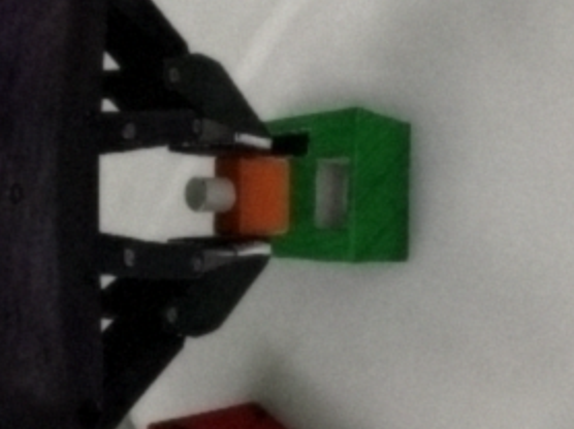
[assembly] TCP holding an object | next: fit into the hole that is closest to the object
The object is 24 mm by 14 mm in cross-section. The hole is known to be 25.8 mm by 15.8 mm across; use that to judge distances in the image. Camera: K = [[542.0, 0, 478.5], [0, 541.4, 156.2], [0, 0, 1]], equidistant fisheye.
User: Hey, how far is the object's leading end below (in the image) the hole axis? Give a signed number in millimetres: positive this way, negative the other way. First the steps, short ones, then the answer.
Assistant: Leading end at (276, 195), hole at (329, 193)
Gap along the axis ≈ 26.2 mm
Pushed straight in, it lands at (329, 201)
Its miss has a component of 8.2 px down in the image
Scale that way ≈ 2.72 px/mm
Offset = 8.2 / 2.72 = 3.0 mm
Final answer: +3.0
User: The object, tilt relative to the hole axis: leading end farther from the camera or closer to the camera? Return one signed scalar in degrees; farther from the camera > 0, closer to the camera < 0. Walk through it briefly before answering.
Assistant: If it were straight, the object would be seen about 49° from end-on
It's seen about 41° from end-on
Its back end leans 49 - 41 = 8° closer to the camera, so its leading end points farther from the camera
Final answer: +8
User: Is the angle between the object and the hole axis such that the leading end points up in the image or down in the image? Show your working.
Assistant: Leading end at (276, 195)
30 mm back along its center line: (210, 194)
If it were straight, that would be at (202, 187)
The difference has a component of 5.6 px down in the image
At about 3.45 px/mm, that's 5.6 / 3.45 = 1.6 mm
Its back end leans asin(1.6 / 30) = 3° that way, so its leading end points up in the image
Final answer: Up
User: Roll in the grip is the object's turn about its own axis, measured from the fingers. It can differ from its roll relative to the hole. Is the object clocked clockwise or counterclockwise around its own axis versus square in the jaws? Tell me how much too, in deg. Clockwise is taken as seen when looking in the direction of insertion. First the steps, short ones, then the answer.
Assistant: Across its leading end, its midline runs from (276, 230) to (277, 161)
Square in the fingers, that would run from (276, 230) to (277, 161)
So it's rolled about 0°
Final answer: 0°
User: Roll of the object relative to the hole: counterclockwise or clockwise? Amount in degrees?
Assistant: Clockwise, 1°
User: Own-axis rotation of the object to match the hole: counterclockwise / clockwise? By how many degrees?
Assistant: Counterclockwise, 1°
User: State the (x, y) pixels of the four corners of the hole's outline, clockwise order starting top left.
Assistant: (315, 158), (348, 156), (345, 229), (313, 228)
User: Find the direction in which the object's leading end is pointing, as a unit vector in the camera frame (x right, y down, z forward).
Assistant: [0.34, 0.07, 0.94]
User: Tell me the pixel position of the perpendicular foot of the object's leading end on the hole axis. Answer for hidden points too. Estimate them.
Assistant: (276, 186)
